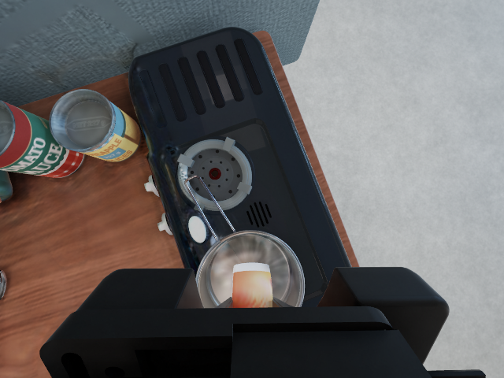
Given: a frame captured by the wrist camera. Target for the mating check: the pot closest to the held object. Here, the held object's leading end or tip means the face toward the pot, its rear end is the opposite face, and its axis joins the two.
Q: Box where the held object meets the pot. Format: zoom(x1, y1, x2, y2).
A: zoom(150, 168, 360, 378)
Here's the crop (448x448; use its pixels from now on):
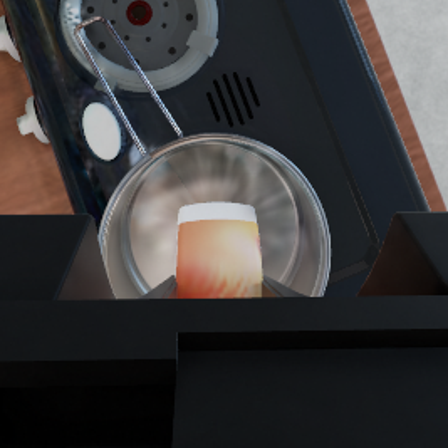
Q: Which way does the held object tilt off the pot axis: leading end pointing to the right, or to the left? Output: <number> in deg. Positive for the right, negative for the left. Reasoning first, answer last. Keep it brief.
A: Leading end at (216, 281)
10 mm back along its center line: (217, 296)
If it were straight, that would be at (217, 295)
The difference has a component of 0.2 px to the right
At about 2.95 px/mm, that's 0.2 / 2.95 = 0.1 mm
Its rear end leans asin(0.1 / 10) = 1° that way, so its leading end points to the left
Answer: -1
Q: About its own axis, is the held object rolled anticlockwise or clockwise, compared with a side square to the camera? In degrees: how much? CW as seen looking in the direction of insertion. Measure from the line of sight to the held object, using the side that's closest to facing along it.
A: Clockwise, 3°
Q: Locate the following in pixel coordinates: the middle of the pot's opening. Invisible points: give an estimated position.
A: (215, 253)
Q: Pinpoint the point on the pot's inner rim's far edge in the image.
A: (221, 369)
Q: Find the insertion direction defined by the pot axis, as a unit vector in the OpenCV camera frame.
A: [-0.03, 0.08, 1.00]
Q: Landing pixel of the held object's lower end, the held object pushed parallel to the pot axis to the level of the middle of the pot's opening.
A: (215, 254)
